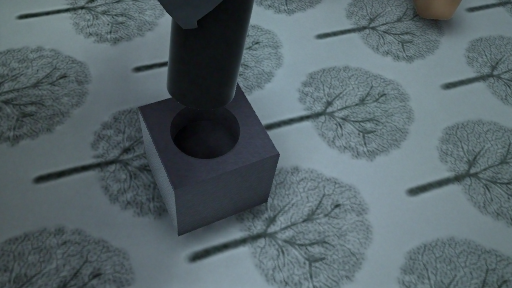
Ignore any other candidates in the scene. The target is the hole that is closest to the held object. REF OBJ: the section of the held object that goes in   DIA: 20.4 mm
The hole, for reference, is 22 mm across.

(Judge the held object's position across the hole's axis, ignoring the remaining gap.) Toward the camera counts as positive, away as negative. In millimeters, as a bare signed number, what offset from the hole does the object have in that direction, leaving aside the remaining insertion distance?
-5.7

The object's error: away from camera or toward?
Away from the camera.

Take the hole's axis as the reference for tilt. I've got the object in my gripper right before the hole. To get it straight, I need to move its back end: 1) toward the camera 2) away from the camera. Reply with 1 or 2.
1

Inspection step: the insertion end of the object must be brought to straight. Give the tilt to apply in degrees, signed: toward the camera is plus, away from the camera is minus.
-11°

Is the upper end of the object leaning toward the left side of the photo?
No

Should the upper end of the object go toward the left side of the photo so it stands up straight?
Yes

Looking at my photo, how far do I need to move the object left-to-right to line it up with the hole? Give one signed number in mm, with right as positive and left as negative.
+1.5 mm

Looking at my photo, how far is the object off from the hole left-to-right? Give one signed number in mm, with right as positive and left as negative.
-1.5 mm

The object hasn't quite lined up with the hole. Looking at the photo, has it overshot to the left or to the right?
It has overshot to the left.
